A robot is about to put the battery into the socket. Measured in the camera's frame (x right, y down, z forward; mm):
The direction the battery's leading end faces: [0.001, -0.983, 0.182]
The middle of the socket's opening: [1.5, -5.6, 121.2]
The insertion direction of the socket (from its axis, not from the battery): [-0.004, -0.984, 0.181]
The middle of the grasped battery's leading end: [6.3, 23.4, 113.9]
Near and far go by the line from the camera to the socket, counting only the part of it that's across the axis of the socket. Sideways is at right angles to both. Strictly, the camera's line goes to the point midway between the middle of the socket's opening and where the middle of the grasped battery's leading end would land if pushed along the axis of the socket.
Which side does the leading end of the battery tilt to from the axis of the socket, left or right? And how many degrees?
0°

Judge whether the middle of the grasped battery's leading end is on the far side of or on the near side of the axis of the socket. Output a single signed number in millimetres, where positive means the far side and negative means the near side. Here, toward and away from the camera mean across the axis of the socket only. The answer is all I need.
-1.7

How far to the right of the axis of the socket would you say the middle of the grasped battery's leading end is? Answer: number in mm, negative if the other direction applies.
4.7
